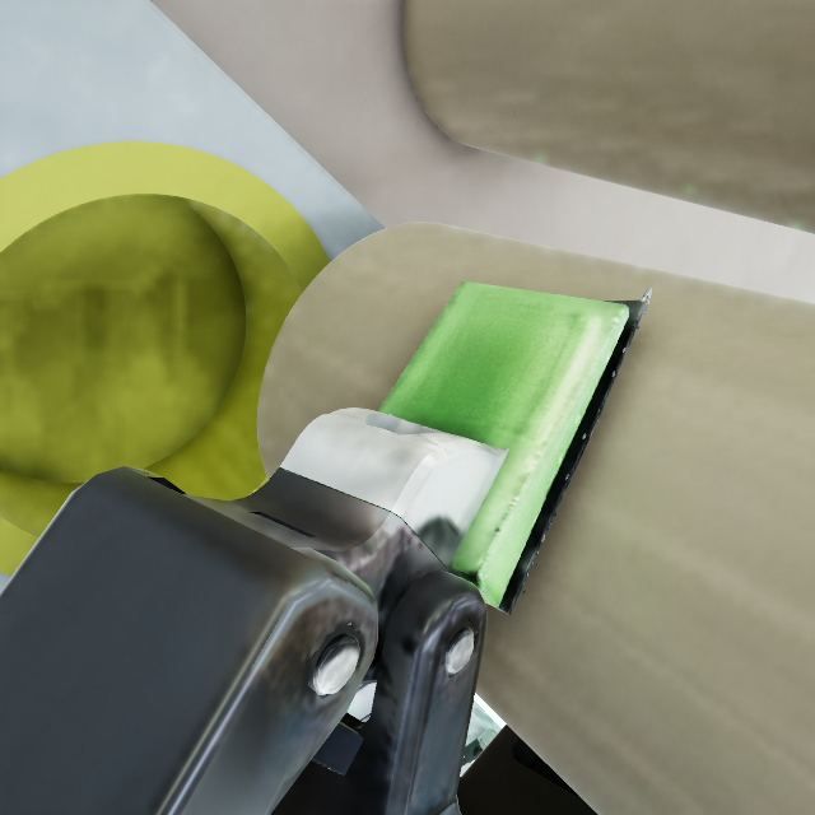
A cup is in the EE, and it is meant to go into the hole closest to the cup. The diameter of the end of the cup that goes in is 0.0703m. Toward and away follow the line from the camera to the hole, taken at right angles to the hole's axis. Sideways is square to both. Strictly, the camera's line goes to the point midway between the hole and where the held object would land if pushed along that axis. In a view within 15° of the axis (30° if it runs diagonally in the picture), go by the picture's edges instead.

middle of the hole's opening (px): (153, 384)
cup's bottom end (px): (389, 380)
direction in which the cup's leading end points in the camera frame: [-0.67, -0.37, 0.64]
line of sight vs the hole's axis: 27.8 deg
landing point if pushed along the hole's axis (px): (340, 354)
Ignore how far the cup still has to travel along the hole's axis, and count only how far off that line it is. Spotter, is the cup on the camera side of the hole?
No
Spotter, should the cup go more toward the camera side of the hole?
Yes
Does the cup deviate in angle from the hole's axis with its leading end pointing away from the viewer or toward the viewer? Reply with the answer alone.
toward
